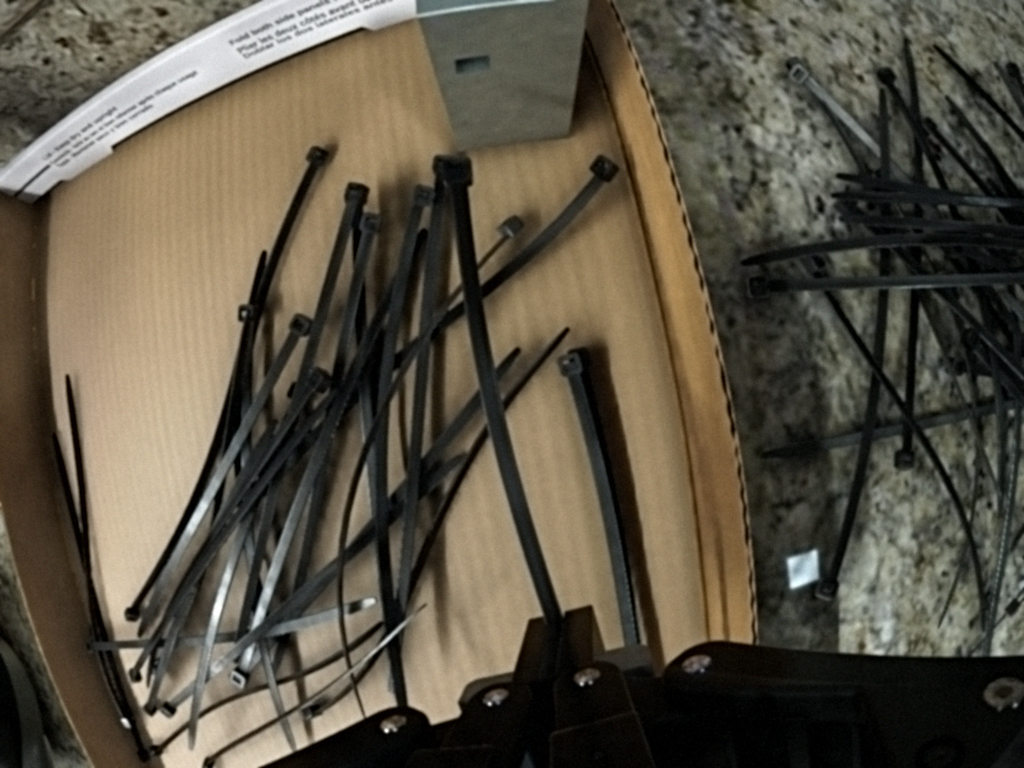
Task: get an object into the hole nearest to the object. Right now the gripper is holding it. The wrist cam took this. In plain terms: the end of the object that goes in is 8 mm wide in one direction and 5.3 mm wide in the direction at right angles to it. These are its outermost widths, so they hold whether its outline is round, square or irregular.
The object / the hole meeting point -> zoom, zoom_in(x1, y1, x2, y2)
zoom_in(240, 10, 540, 310)
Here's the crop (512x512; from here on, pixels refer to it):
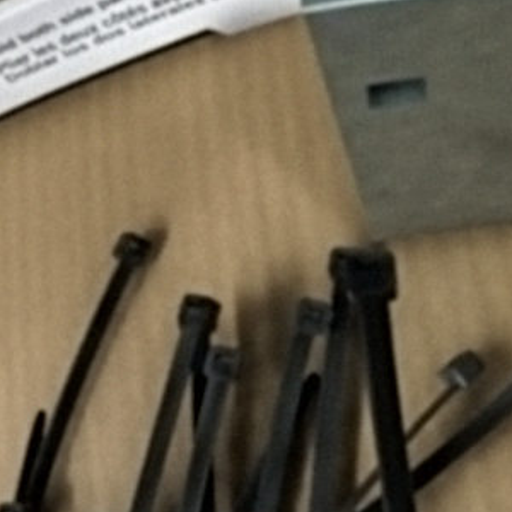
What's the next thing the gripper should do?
Tilt the object's rear end 8.2° left, pivoting on its leading end. Shift the object 7.3 mm right. Then guide it straight in.
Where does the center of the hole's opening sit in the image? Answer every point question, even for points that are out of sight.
(396, 93)
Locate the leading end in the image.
(367, 255)
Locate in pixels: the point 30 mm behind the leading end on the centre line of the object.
(417, 437)
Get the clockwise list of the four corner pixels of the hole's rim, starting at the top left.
(362, 85), (426, 76), (429, 101), (368, 109)
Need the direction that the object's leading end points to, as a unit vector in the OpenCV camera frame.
[-0.26, -0.96, 0.03]
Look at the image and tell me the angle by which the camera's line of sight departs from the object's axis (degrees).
63.0°
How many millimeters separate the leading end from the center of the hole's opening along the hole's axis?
29.6 mm
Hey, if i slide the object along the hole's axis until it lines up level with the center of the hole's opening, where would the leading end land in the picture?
(351, 98)
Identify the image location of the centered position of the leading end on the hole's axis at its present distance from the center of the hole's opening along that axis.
(416, 249)
